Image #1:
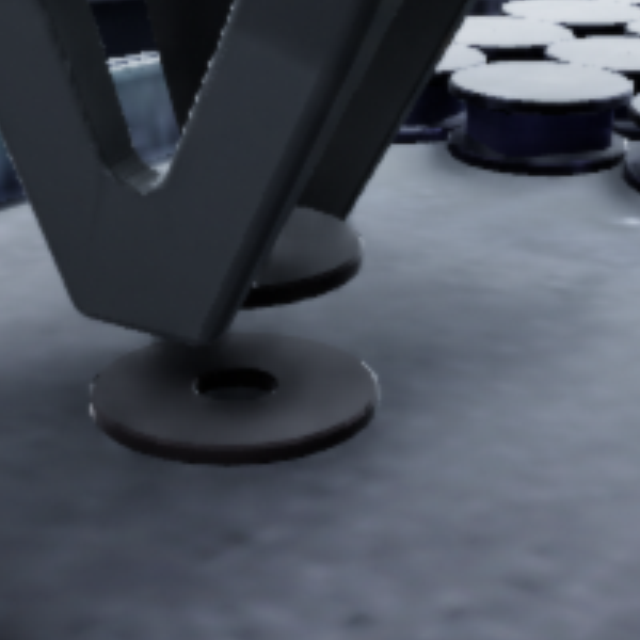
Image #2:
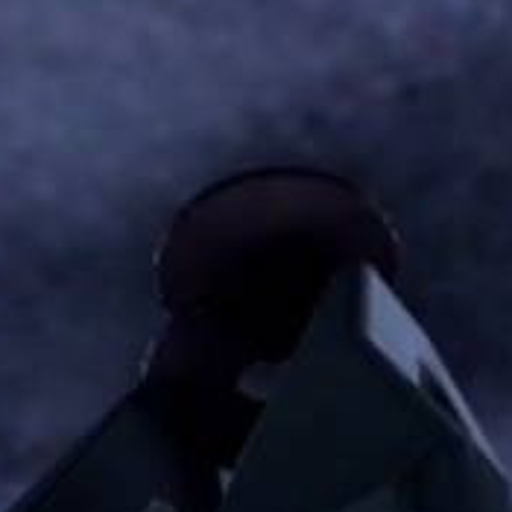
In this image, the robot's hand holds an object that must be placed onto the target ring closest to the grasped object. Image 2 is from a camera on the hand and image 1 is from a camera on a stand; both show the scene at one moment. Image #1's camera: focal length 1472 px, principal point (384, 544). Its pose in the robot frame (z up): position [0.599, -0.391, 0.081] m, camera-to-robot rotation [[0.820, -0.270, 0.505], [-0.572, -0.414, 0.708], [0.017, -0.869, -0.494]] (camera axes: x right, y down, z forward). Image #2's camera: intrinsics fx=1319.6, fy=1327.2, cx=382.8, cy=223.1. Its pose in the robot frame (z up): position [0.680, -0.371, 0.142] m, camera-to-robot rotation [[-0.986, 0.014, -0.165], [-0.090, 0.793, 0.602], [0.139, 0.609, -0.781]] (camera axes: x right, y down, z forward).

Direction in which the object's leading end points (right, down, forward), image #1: [-0.03, 0.87, 0.49]
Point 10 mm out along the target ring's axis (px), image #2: (286, 333)
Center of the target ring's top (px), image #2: (279, 276)
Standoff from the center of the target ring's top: 11.2 mm
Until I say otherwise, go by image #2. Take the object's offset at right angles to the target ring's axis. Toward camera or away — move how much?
4.9 mm toward the camera.
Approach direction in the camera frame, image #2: [-0.14, -0.61, 0.78]
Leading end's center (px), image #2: (271, 374)
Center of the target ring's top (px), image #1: (234, 383)
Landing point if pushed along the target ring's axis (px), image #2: (264, 309)
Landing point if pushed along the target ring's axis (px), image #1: (222, 363)
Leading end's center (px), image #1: (218, 260)
